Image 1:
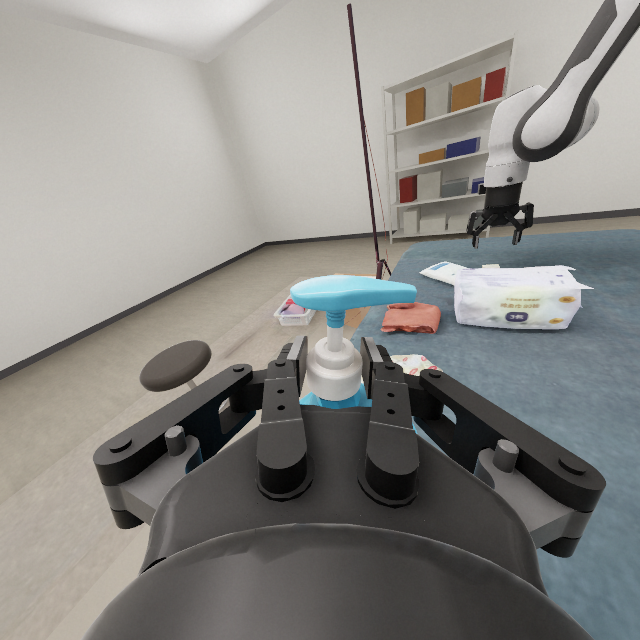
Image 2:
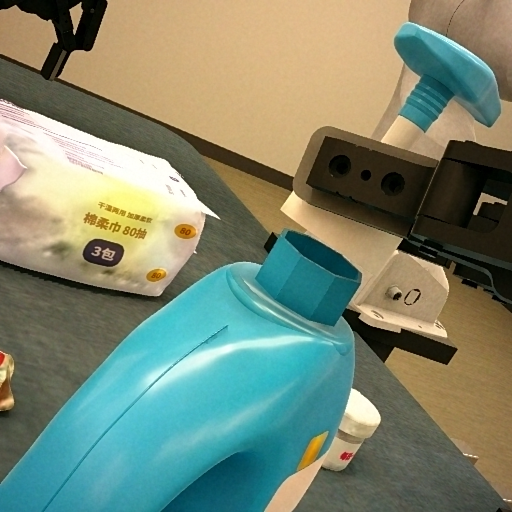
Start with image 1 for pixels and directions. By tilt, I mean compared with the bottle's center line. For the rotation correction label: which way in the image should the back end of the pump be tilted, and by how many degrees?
Left, 12°
